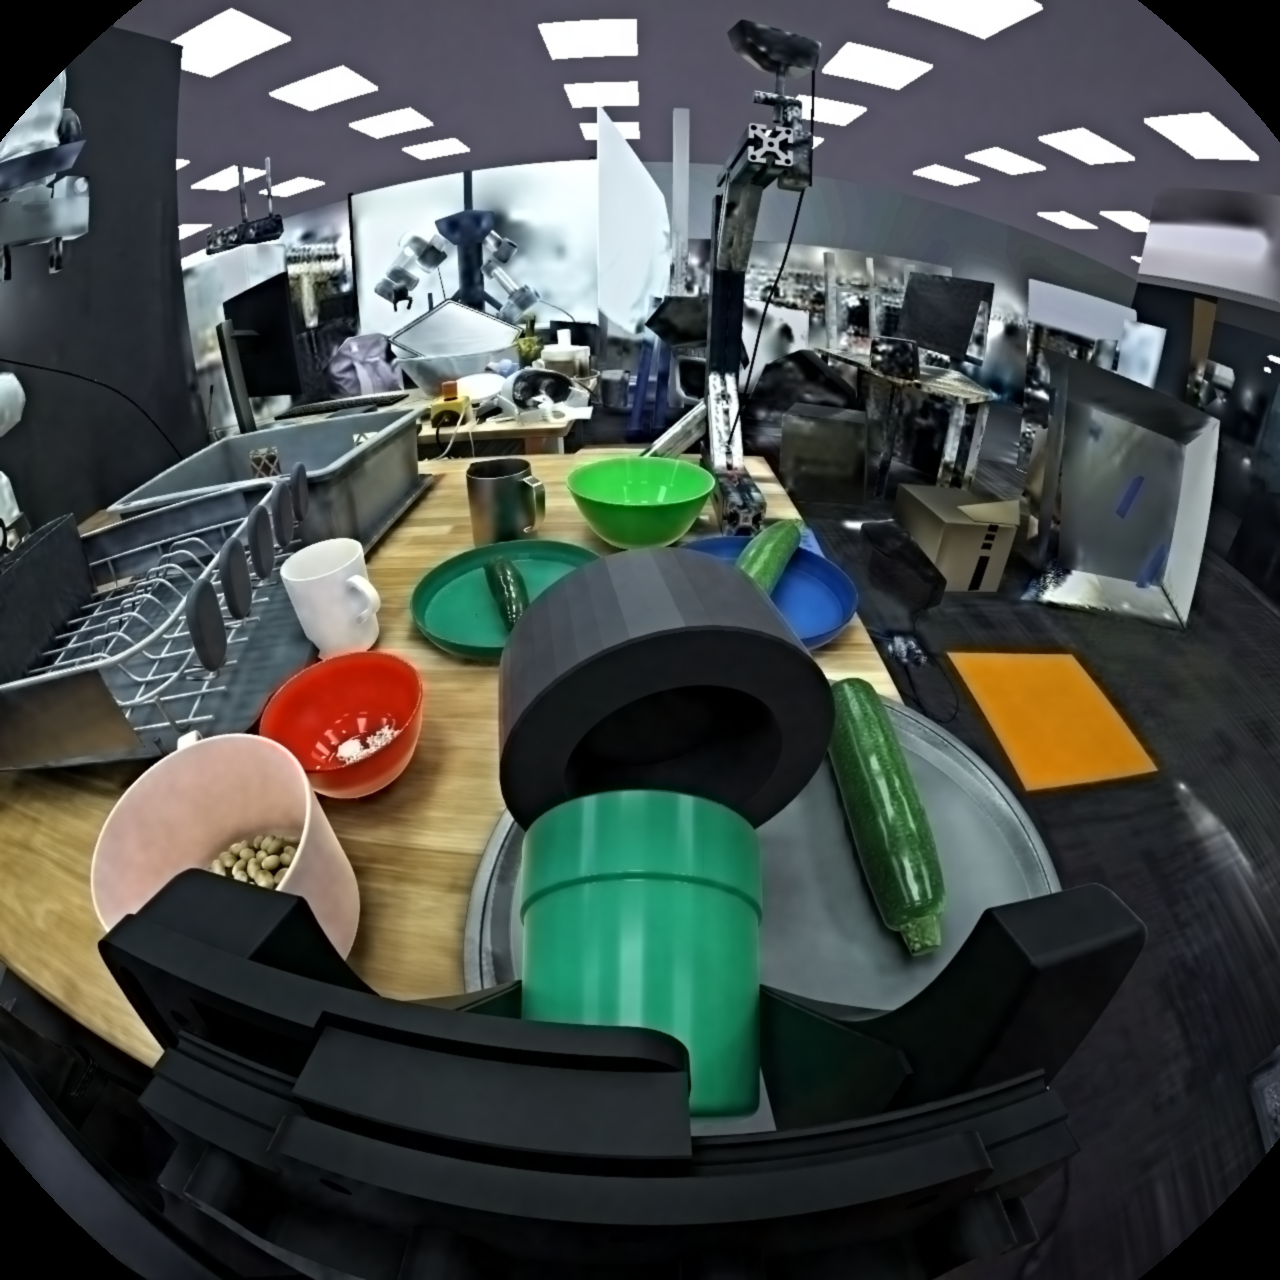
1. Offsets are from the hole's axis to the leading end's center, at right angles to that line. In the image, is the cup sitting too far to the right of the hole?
No
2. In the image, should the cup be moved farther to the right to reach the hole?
Yes
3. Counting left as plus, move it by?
-19 mm
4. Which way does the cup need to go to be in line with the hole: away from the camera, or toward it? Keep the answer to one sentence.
It needs to go toward the camera.
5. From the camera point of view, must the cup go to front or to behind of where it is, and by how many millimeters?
To front, 7 mm
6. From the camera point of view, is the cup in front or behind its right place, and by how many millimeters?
Behind, 7 mm
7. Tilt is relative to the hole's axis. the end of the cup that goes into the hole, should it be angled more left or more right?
left
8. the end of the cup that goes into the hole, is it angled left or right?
right
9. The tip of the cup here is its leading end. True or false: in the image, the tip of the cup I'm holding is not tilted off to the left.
True
